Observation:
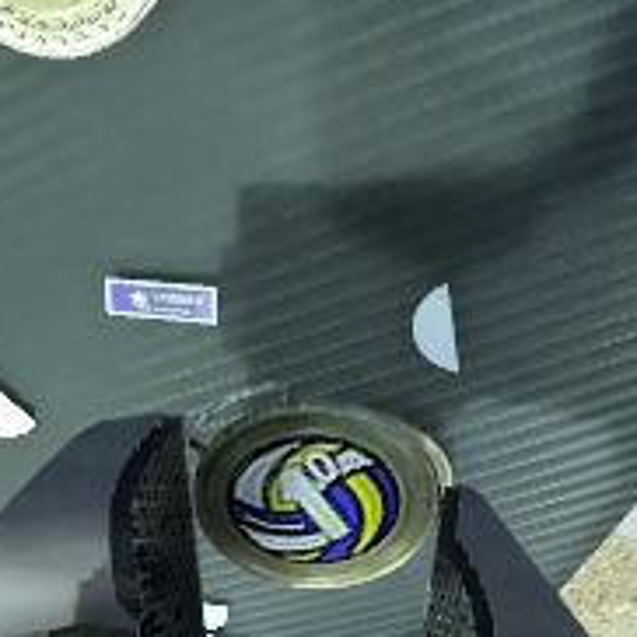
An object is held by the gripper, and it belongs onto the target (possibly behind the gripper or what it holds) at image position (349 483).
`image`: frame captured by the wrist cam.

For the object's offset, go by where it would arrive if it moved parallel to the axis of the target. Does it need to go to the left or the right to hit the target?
right
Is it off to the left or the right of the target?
left
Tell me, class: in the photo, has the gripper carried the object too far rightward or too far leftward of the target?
It has carried it too far leftward.
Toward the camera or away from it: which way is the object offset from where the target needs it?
Toward
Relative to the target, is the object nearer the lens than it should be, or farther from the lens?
Nearer
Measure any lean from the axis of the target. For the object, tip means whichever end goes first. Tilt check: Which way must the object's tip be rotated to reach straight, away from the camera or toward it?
The tip must be rotated 5° toward the camera.
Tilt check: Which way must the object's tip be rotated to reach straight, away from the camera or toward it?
The tip must be rotated 5° toward the camera.
